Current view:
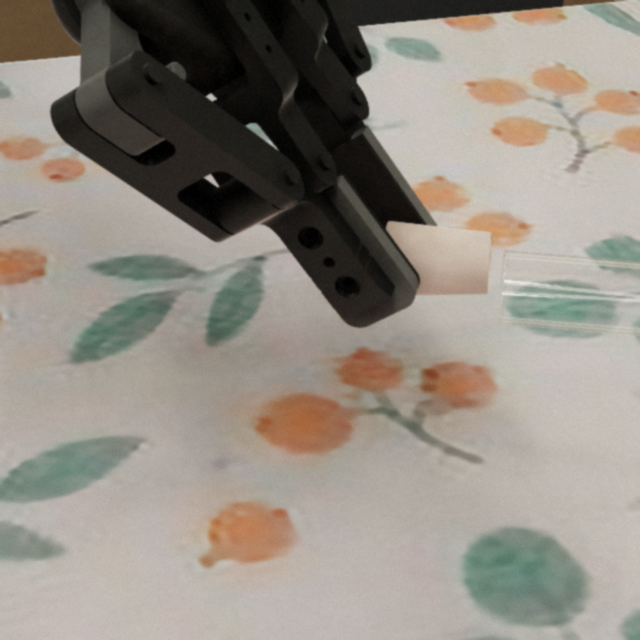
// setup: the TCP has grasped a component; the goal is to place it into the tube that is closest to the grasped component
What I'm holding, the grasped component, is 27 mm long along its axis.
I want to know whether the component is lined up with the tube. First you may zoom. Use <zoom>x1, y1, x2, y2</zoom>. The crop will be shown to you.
<zoom>340, 150, 560, 370</zoom>
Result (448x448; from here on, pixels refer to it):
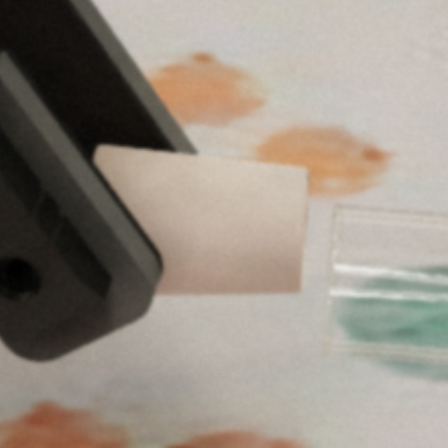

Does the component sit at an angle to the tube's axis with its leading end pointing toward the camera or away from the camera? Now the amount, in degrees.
toward, 1.4°

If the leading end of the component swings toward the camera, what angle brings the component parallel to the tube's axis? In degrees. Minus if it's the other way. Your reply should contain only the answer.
-1.4
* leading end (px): [306, 230]
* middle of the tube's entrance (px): [327, 279]
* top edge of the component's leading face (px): [309, 167]
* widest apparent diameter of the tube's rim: 133 px
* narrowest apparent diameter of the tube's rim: 2 px
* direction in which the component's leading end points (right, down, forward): [0.99, 0.05, -0.11]
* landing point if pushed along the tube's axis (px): [332, 233]
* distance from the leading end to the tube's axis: 13.5 mm
